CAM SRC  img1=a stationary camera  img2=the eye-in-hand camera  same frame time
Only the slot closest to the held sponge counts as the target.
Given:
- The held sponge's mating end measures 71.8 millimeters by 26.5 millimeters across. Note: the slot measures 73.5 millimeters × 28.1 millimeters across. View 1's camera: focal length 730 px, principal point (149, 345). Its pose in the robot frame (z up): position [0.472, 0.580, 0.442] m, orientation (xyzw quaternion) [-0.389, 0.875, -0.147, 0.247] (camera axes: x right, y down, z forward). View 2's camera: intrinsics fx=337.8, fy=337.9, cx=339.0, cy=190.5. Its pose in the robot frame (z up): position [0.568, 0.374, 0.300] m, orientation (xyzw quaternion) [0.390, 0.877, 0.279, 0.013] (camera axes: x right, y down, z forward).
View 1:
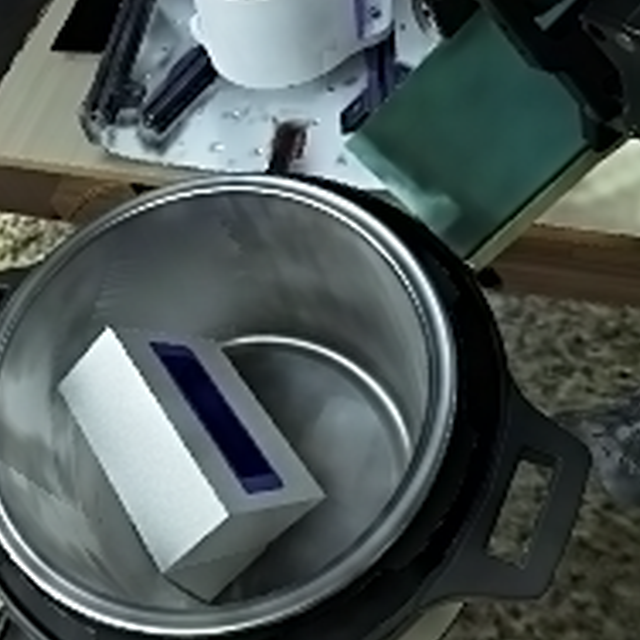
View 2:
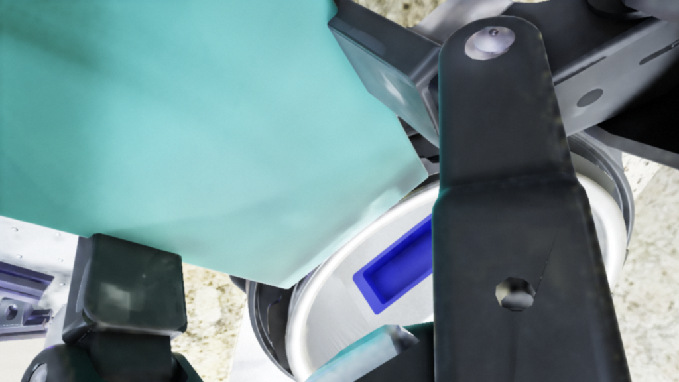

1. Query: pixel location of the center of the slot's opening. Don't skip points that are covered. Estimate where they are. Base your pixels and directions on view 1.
(215, 413)
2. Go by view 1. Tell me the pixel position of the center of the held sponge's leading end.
(408, 207)
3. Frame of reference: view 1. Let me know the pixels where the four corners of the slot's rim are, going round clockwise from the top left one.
(159, 354), (193, 357), (273, 474), (241, 478)
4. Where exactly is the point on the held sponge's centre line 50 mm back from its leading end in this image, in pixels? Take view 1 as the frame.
(509, 109)
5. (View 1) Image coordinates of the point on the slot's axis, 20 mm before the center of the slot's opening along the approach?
(242, 386)
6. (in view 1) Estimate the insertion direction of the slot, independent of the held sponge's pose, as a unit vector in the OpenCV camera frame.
[-0.60, 0.67, 0.44]
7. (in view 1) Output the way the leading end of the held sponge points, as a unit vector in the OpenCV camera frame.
[-0.63, 0.68, 0.37]
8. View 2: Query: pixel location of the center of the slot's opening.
(410, 258)
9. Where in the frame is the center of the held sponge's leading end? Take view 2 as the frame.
(341, 212)
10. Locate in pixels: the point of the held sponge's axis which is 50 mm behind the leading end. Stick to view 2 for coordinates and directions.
(267, 154)
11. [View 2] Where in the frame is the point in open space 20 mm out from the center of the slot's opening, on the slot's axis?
(405, 253)
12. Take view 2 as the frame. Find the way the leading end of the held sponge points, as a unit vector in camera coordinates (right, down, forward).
[0.43, 0.38, 0.82]
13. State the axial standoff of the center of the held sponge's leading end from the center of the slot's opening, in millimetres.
127 mm
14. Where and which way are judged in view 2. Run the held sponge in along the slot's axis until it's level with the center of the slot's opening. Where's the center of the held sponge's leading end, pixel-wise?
(406, 263)
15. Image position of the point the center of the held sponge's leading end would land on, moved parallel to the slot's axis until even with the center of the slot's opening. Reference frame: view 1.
(209, 405)
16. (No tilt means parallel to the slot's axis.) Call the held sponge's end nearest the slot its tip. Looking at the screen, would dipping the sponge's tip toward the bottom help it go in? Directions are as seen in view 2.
No
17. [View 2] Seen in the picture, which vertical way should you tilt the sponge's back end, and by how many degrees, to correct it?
Down, 3°
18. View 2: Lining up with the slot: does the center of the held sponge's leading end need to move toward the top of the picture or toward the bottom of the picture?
Up
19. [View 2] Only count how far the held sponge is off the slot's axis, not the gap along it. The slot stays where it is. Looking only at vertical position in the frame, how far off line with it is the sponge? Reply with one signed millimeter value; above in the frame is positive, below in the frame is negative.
-3 mm
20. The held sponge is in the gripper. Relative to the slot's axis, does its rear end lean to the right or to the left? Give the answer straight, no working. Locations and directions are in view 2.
Left
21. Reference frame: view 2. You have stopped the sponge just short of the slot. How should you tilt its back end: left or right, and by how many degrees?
Right, 3°
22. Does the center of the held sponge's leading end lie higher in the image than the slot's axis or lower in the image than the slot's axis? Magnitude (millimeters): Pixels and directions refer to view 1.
Higher, 5 mm
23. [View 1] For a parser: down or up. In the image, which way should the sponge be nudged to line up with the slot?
down
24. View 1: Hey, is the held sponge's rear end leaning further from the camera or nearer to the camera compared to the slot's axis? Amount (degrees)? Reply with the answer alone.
Further, 4°
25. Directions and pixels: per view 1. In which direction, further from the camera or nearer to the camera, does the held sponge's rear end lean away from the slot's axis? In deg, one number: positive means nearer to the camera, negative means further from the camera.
-4
